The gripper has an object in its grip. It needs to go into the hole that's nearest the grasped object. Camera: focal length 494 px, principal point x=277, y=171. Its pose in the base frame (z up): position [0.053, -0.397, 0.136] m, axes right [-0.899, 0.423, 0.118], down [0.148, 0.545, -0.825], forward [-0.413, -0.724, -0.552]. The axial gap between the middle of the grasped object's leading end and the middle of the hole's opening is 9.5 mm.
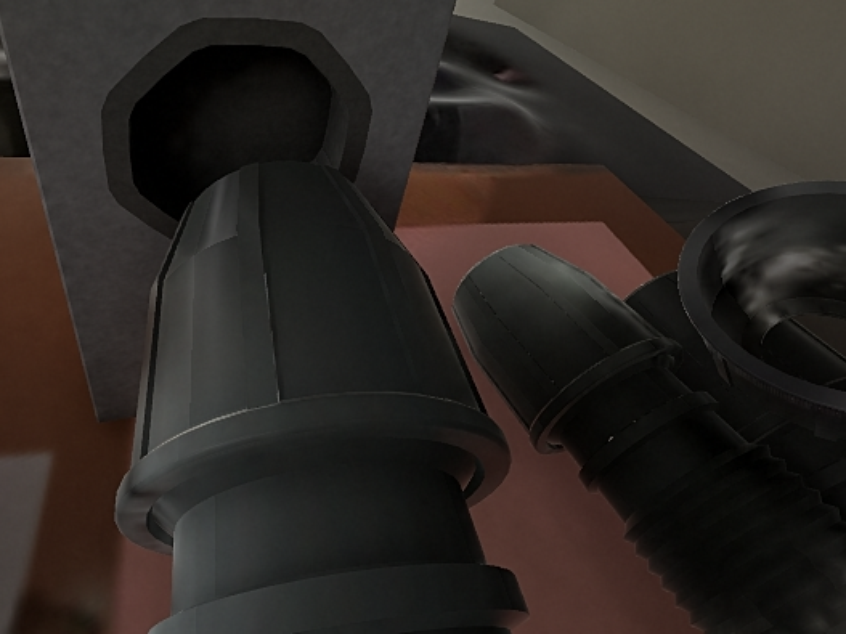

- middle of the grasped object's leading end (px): x=276, y=226
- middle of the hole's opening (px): x=242, y=149
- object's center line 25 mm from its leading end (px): x=294, y=347
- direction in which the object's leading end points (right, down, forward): [-0.11, -0.65, 0.75]
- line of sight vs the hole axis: 33°
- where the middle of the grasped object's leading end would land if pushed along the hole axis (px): x=266, y=196
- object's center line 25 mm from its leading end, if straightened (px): x=311, y=335
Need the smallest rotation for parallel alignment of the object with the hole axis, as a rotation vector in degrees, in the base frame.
[6, -1, 5]
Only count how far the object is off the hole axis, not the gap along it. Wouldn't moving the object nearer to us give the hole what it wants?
Yes
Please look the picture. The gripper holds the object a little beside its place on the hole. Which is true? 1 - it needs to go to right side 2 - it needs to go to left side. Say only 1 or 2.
2
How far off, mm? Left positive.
-1.9 mm
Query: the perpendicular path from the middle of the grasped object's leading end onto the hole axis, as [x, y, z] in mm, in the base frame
[5.8, -1.3, 11.3]
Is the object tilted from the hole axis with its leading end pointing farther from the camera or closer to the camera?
closer
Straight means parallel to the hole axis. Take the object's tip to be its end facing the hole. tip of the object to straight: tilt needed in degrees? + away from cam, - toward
+4°
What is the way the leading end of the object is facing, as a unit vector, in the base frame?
[-0.31, -0.95, 0.11]
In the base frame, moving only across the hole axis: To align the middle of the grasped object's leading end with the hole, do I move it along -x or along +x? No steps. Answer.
+x
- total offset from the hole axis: 12.8 mm
